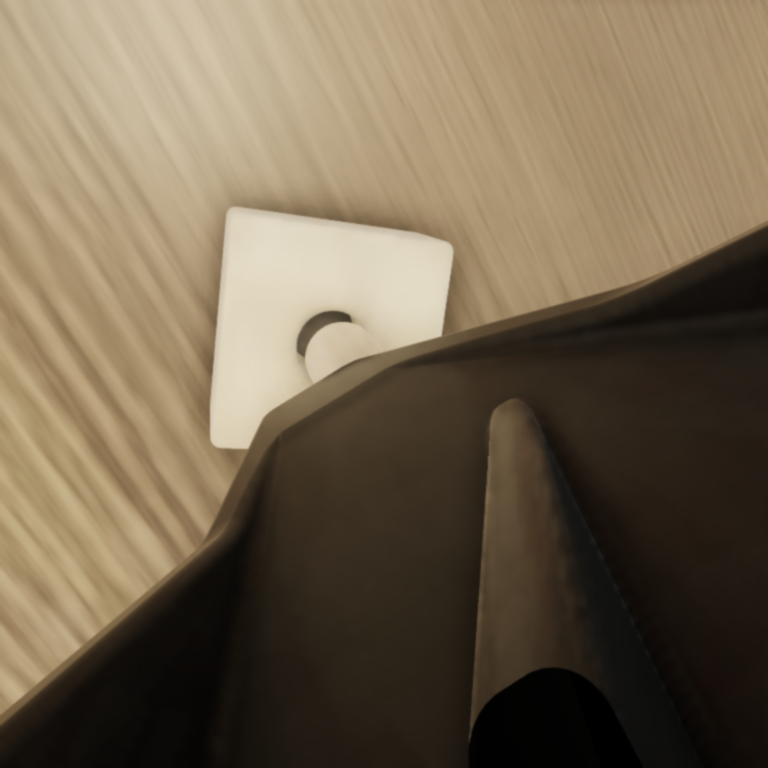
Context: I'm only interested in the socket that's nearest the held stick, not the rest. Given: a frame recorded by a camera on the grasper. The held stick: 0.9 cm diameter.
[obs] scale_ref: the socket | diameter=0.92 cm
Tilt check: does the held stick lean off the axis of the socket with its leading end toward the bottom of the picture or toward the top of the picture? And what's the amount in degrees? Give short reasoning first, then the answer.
Leading end at (340, 356)
10 mm back along its center line: (358, 381)
If it were straight, that would be at (353, 374)
The difference has a component of 6.8 px toward the bottom of the picture
At about 8.6 px/mm, that's 6.8 / 8.6 = 0.8 mm
Its back end leans asin(0.8 / 10) = 5° that way, so its leading end points toward the top of the picture
So: 5° up
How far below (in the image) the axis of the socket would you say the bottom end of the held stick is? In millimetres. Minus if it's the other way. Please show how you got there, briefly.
Leading end at (340, 356), socket at (333, 347)
Gap along the axis ≈ 4.5 mm
Pushed straight in, it lands at (335, 348)
Its miss has a component of 1.1 px toward the bottom of the picture
Scale that way ≈ 7.6 px/mm
Offset = 1.1 / 7.6 = 0.1 mm
So: +0.1
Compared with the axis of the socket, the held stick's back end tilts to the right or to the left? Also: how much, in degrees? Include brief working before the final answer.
Leading end at (340, 356)
10 mm back along its center line: (358, 381)
If it were straight, that would be at (353, 374)
The difference has a component of 4.2 px to the right
At about 8.75 px/mm, that's 4.2 / 8.75 = 0.5 mm
Its back end leans asin(0.5 / 10) = 3° that way, so its leading end points to the left
So: 3° right
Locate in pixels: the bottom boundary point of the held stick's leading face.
(340, 390)
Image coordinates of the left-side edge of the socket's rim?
(296, 349)
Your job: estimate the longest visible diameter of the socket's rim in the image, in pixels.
74
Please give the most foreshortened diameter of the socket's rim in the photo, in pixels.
71
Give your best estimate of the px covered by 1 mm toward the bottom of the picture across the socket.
7.6
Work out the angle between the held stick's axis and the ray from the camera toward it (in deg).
20
